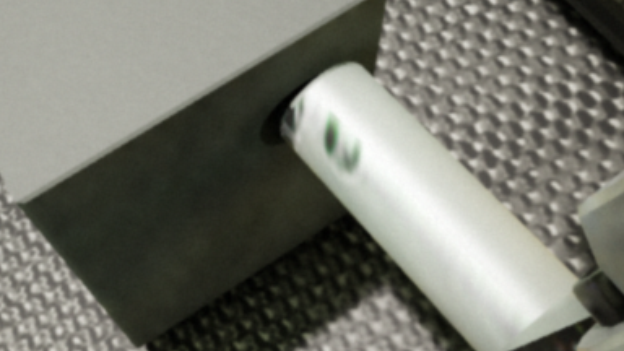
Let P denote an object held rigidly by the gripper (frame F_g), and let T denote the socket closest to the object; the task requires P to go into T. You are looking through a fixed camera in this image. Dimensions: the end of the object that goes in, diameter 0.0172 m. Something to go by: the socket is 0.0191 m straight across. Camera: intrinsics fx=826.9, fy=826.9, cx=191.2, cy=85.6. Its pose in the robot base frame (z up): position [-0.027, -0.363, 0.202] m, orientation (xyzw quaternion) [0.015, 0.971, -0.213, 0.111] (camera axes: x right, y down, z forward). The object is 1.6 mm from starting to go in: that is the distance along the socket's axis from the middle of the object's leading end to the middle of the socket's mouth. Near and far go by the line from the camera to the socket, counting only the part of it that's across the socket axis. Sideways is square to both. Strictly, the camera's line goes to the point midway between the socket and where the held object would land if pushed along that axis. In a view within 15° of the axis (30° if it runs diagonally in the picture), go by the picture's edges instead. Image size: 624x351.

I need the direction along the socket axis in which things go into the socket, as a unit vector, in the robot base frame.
[0.55, -0.84, 0.00]

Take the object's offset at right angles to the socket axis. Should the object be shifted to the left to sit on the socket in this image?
Yes

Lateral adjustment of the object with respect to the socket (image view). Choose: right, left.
Left

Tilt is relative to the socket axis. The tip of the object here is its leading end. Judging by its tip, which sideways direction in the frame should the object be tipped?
Right

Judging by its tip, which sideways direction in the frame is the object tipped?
Left

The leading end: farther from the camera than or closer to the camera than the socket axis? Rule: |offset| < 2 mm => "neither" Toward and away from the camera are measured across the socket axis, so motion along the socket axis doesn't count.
closer

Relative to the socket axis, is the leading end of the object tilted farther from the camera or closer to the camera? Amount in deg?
2.7° closer

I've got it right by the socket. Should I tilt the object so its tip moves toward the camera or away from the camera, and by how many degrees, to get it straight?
Tip away from the camera, 2.7°

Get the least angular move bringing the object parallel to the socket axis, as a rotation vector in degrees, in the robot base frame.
[2, 1, -5]

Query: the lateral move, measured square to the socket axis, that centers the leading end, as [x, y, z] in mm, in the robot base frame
[1.4, 0.9, -4.7]
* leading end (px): (318, 98)
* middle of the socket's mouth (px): (307, 107)
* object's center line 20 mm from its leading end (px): (404, 188)
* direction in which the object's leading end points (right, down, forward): [-0.59, -0.68, 0.43]
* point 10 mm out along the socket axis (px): (342, 152)
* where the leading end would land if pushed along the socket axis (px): (312, 91)
